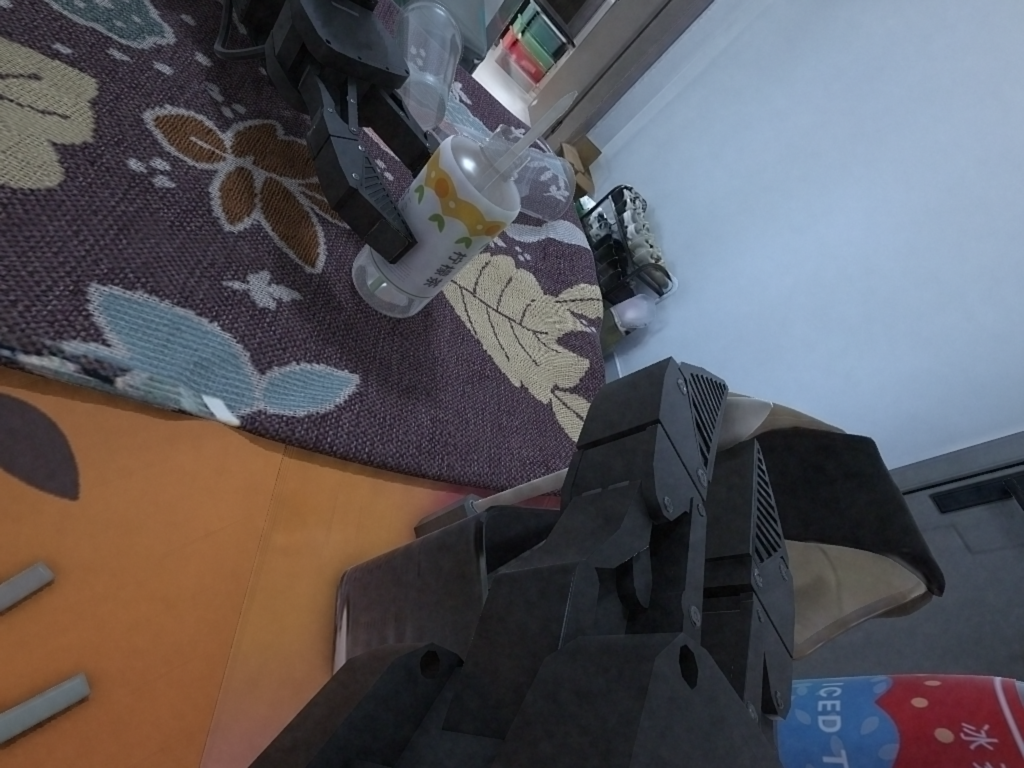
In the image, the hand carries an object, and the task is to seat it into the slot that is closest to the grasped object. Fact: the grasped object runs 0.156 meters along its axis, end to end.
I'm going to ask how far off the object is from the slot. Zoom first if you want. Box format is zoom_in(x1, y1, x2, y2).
zoom_in(430, 490, 530, 590)
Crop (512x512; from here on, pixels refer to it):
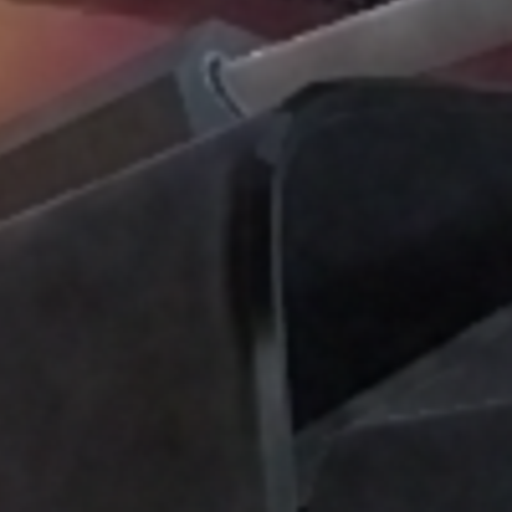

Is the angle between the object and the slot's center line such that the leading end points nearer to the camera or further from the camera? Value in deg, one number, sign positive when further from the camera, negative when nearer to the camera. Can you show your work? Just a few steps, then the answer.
If it were straight, the object would be seen about 42° from end-on
It's seen about 46° from end-on
Its tail end leans 46 - 42 = 4° further from the camera, so its leading end points nearer to the camera
So: -4

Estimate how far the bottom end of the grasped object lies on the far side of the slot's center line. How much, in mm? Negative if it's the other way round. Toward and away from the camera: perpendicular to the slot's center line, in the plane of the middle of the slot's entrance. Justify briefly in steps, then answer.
Leading end at (240, 97), slot at (239, 96)
Gap along the axis ≈ 6.0 mm
Pushed straight in, it lands at (207, 112)
Its miss has a component of 36.0 px nearer to the camera
Scale that way ≈ 6.87 px/mm
Offset = 36.0 / 6.87 = 5.2 mm
So: -5.2

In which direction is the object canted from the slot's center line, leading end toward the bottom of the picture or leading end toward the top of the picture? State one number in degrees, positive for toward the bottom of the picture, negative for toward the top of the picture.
-4

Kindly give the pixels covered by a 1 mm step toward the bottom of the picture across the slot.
9.1

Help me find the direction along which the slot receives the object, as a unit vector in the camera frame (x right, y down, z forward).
[-0.66, 0.45, 0.60]

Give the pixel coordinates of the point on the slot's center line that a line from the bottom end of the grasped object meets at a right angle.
(272, 81)
